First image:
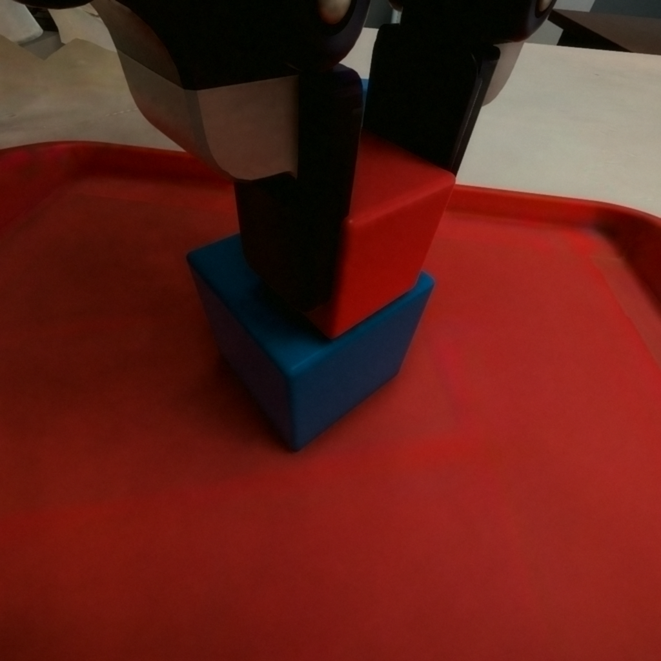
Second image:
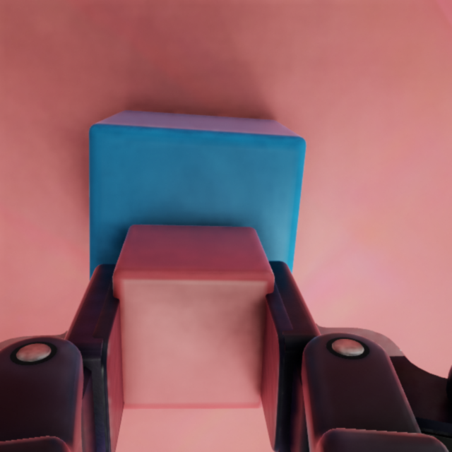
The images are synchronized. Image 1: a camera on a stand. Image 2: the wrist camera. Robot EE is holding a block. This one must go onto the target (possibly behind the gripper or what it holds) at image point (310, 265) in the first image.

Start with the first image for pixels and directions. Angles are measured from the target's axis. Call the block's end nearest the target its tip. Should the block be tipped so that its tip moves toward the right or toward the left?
Its tip should move toward the right.
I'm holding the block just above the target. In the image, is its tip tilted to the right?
No
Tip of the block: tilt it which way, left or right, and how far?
2.1° to the right
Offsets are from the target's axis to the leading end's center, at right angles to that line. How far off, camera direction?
7.8 mm too close to the camera.
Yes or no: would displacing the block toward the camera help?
No
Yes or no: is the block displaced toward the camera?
Yes
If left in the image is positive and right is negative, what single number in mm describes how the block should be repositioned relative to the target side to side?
+6.9 mm
